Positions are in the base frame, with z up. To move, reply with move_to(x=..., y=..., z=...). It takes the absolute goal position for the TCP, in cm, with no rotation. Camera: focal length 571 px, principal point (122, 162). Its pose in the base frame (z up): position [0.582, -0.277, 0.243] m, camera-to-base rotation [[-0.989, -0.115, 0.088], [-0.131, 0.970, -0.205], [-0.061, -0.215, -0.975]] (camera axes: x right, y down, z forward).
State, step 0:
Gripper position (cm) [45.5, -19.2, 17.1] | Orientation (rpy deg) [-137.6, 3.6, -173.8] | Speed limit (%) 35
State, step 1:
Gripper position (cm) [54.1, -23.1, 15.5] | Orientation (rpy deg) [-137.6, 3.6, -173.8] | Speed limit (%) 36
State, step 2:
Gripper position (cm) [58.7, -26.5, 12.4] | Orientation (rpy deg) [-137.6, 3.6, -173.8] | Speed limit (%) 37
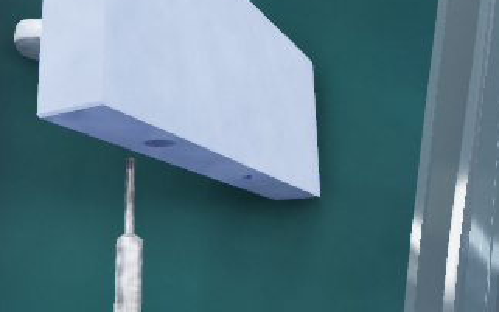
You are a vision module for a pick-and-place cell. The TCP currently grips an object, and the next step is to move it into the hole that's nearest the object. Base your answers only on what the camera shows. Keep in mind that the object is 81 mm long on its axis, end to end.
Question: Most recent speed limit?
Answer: 37%

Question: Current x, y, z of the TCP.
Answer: [58.7, -26.5, 12.4]

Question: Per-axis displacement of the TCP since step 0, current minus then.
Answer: [13.2, -7.3, -4.7]
